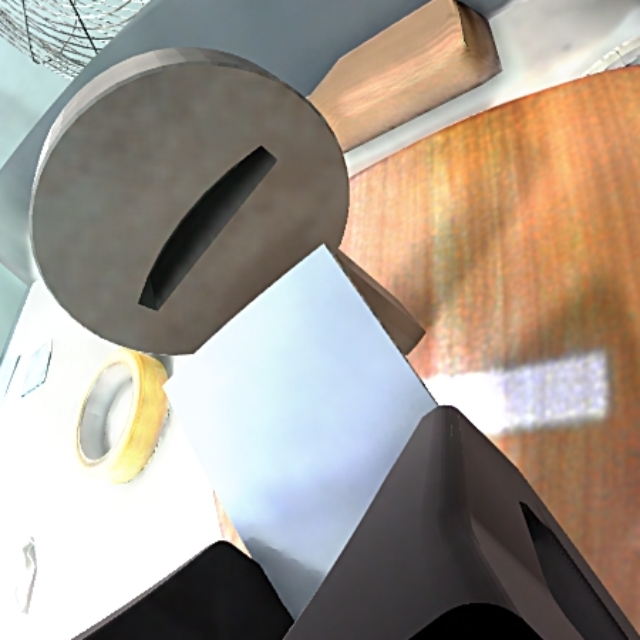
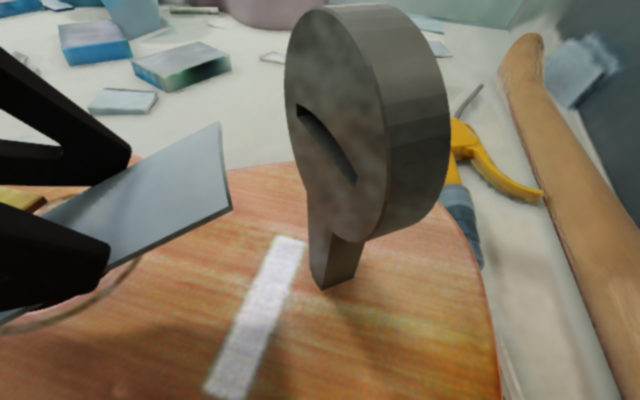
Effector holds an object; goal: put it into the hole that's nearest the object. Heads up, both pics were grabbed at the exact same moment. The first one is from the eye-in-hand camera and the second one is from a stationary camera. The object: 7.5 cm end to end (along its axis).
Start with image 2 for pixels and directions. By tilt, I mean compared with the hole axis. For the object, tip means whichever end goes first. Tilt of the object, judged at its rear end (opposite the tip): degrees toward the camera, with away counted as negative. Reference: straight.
-23°
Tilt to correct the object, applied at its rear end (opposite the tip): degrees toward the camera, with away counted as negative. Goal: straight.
23°
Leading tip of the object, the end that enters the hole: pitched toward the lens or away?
Toward the lens
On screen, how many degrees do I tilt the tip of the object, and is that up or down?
15°, down
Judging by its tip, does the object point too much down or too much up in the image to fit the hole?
up
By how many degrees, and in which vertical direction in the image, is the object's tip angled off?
15° up
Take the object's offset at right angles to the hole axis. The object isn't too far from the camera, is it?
Yes, it is.
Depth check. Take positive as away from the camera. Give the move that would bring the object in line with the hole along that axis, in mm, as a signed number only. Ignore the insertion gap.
-0.6
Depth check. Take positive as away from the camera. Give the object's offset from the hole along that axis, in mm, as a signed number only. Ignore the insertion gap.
+0.6
